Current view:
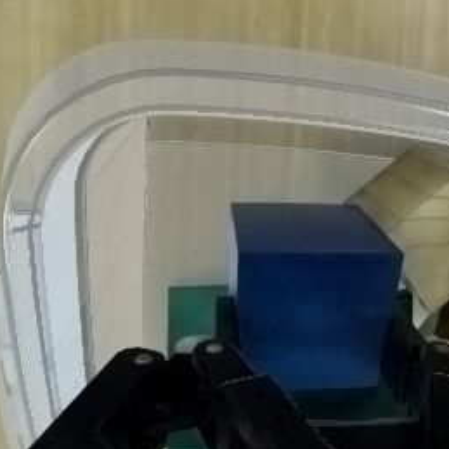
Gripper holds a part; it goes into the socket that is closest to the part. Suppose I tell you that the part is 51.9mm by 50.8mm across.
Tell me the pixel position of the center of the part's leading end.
x=296, y=349

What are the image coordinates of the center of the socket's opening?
x=294, y=361

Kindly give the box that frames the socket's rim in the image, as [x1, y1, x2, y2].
[222, 324, 377, 408]

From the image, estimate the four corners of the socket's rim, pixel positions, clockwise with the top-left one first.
x=222, y=330, x=337, y=324, x=377, y=396, x=236, y=408

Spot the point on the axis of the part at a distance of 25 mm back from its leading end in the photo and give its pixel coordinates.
x=302, y=293

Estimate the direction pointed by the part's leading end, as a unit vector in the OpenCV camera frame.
[0.00, 0.89, 0.46]

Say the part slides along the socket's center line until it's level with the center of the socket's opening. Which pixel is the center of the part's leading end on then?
x=294, y=362

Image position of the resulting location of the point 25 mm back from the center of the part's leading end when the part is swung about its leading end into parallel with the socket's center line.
x=302, y=293

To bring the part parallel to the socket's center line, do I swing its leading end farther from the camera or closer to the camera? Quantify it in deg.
0°

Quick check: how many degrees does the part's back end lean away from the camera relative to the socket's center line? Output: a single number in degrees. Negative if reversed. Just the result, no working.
0

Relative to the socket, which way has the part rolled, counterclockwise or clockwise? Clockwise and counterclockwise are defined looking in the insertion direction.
Clockwise

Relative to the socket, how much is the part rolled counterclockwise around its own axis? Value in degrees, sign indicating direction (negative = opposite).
-4
